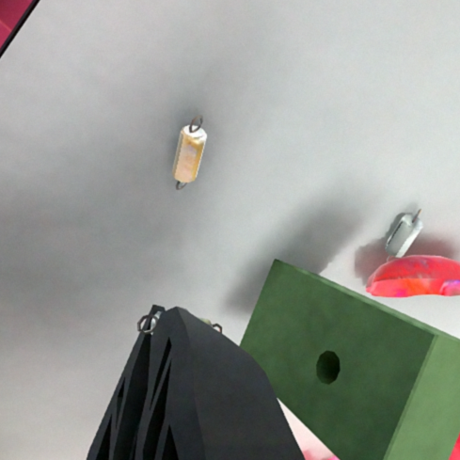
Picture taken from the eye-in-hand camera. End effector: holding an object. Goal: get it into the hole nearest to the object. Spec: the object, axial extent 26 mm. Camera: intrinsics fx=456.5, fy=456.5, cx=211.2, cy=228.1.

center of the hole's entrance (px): (327, 367)
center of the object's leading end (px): (222, 334)
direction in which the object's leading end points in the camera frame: [0.82, 0.23, 0.53]
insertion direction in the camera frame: [0.84, 0.32, 0.43]
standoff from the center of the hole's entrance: 31 mm
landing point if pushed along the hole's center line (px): (303, 356)

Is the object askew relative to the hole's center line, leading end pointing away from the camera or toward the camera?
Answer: away

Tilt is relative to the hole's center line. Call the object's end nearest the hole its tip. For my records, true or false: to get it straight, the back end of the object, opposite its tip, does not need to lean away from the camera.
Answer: False

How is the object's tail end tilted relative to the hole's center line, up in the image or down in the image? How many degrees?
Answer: down, 6°

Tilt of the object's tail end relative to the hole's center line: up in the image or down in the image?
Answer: down

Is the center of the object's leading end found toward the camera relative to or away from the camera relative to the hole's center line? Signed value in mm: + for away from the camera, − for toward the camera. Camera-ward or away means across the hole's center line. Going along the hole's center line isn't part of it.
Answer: +11

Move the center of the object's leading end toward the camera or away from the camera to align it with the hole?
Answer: toward
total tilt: 8°
